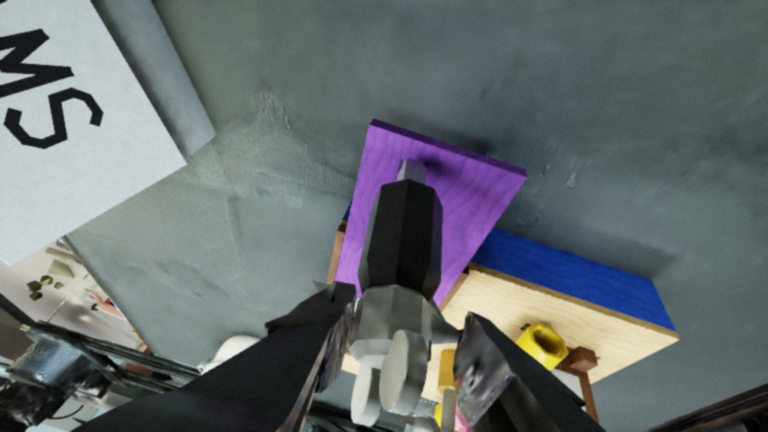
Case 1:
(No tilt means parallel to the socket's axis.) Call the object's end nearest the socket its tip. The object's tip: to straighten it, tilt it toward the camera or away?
Away, by 6°.

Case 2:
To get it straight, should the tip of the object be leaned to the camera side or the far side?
Lean it 6° to the far side.

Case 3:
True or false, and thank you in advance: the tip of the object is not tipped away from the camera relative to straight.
True

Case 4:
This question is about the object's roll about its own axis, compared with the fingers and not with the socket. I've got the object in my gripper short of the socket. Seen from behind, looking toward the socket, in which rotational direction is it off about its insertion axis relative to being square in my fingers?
Clockwise

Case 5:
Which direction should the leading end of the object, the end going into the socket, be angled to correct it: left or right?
right

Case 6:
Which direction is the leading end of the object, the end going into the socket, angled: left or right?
left

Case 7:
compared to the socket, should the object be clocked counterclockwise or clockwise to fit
counterclockwise

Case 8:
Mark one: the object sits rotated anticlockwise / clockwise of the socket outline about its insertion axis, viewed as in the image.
clockwise

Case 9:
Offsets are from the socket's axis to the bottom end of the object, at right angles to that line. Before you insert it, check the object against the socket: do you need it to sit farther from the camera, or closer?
Farther

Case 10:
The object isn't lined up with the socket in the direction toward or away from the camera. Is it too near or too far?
Too near
